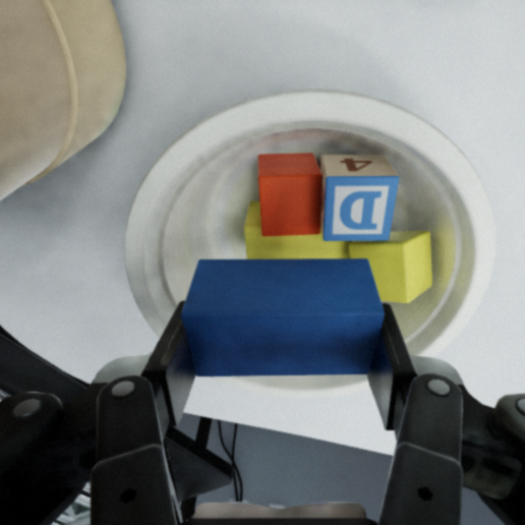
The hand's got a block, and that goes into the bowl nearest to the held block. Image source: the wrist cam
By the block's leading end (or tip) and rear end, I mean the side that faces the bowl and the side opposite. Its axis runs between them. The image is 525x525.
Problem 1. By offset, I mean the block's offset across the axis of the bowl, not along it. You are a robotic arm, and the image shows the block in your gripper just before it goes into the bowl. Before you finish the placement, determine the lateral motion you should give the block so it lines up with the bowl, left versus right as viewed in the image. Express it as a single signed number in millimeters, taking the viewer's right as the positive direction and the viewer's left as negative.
+10.3 mm
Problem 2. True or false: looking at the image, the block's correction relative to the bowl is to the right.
True
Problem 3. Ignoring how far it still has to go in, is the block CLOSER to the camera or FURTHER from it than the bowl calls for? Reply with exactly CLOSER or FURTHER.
CLOSER
